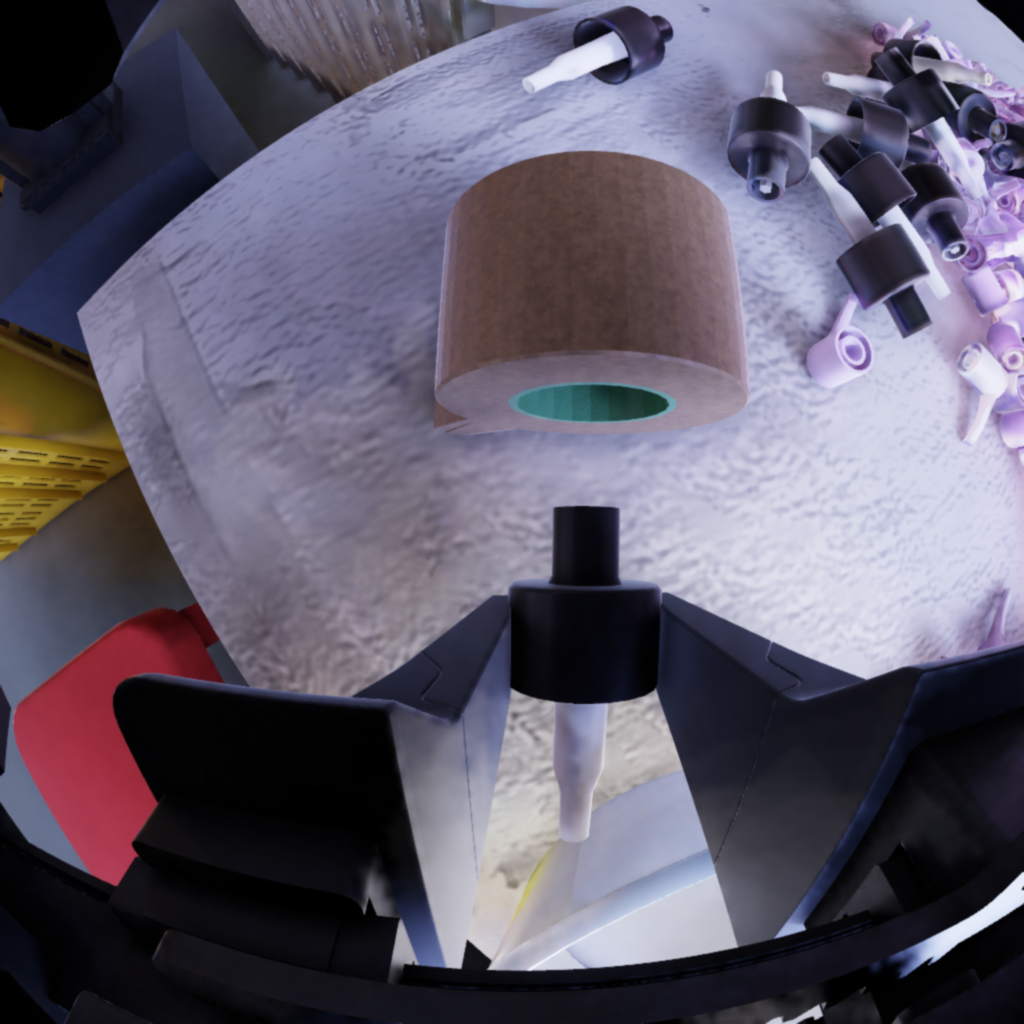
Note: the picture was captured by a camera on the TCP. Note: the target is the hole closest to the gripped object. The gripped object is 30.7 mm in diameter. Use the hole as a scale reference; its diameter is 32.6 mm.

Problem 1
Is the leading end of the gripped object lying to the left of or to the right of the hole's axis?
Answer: Left

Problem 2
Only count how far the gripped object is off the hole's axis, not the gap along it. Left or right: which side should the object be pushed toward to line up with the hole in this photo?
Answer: right

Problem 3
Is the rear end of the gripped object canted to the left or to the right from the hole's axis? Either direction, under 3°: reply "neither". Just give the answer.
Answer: neither

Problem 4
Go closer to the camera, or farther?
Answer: Farther.

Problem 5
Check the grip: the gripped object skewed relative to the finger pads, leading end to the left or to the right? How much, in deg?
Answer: 1.2° right

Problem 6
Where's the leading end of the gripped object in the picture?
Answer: (586, 508)

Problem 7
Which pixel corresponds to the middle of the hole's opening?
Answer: (592, 405)

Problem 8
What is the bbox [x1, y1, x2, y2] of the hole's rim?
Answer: [516, 384, 668, 421]

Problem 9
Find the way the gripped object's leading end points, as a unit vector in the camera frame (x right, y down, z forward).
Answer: [0.02, -1.00, 0.05]

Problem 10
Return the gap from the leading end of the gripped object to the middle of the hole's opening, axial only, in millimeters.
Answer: 22.0

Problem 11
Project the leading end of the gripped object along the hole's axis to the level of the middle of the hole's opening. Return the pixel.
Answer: (587, 400)

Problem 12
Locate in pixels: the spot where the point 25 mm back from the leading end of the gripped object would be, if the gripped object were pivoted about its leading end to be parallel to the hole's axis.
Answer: (582, 632)
